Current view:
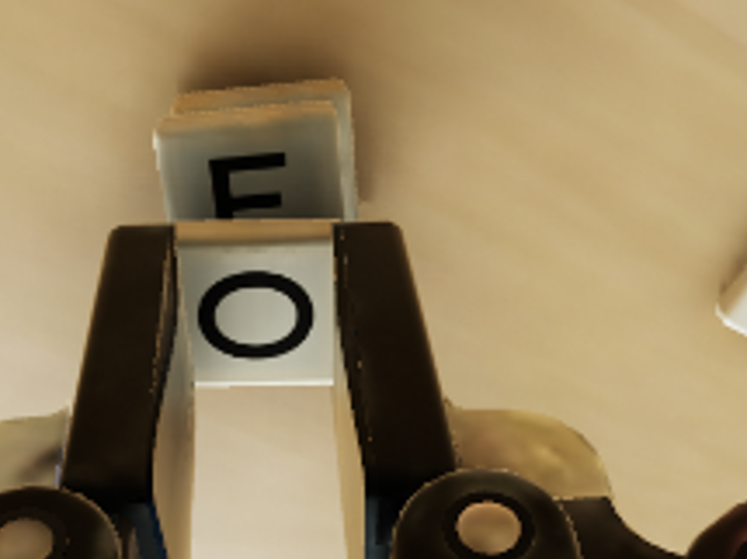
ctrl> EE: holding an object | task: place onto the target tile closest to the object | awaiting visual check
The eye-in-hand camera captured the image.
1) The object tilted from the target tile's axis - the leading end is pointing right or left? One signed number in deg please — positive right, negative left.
0.2

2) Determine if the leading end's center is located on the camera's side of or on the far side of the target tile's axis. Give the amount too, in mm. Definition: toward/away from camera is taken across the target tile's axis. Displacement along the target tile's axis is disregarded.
Far side, 8 mm

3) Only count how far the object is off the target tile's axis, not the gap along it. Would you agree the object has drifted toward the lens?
No

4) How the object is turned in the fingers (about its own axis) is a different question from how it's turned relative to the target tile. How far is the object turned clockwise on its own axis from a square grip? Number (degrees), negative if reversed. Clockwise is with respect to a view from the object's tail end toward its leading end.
1.1

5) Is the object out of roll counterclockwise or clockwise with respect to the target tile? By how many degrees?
Clockwise, 5.1 degrees

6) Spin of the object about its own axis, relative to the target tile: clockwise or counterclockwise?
Clockwise
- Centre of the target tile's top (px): (253, 203)
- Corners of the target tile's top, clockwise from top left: (150, 130), (339, 111), (349, 270), (176, 286)
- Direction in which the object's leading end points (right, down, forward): [-0.02, -0.49, 0.87]

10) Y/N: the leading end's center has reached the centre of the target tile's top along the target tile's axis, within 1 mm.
No
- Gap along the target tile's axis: 4 mm
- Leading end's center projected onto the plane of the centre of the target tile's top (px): (255, 272)
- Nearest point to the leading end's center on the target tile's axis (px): (254, 224)
